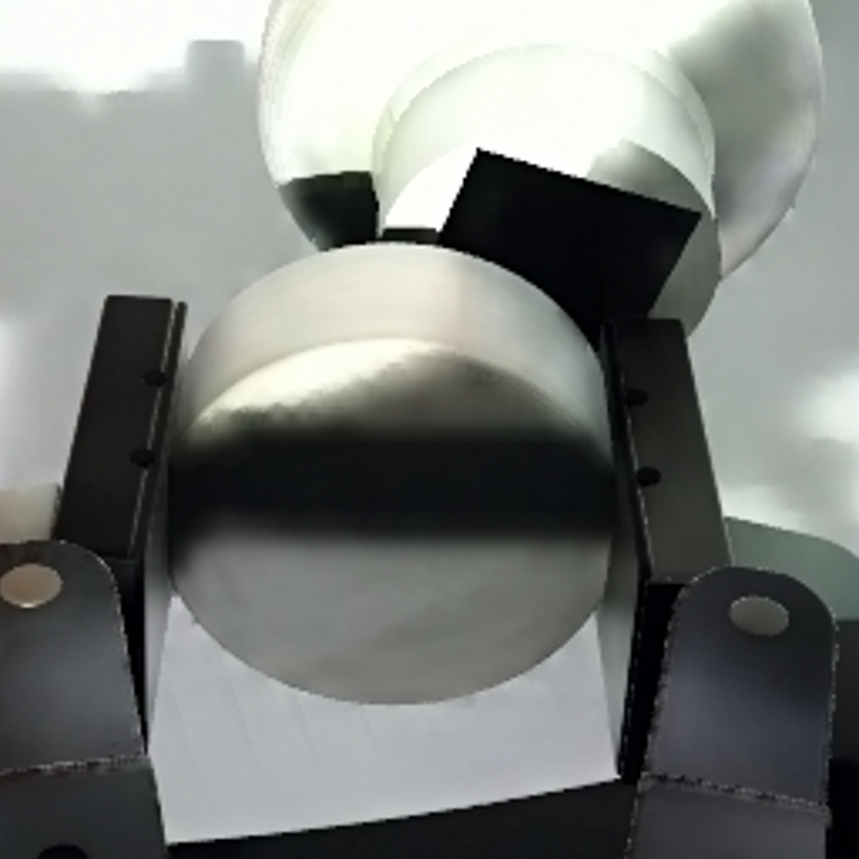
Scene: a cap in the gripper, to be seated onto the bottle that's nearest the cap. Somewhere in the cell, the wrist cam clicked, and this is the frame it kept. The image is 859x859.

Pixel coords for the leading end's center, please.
[394, 428]
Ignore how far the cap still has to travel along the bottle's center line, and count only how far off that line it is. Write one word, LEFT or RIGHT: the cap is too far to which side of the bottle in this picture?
LEFT
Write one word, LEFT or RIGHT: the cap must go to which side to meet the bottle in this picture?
RIGHT
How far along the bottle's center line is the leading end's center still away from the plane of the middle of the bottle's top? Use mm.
7.0 mm
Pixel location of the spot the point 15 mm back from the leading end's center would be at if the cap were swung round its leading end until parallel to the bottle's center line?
[390, 549]
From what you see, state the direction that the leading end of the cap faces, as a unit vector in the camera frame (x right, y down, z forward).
[-0.01, -0.52, 0.86]
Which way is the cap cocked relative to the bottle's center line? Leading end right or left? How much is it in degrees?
0 degrees
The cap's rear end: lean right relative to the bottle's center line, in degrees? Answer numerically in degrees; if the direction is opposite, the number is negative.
0
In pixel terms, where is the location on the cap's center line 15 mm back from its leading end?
[390, 534]
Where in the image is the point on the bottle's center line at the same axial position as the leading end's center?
[551, 318]
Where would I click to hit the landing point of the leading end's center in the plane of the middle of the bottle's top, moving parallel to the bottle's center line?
[396, 376]
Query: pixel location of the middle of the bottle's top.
[548, 268]
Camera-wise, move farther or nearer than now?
Nearer
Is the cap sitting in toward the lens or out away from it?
out
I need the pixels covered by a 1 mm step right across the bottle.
11.2
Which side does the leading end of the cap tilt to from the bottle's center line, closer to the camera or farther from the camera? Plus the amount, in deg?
Farther, 7 degrees
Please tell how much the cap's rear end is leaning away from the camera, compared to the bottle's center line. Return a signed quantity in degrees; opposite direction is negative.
-7
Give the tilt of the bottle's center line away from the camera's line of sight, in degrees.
39 degrees
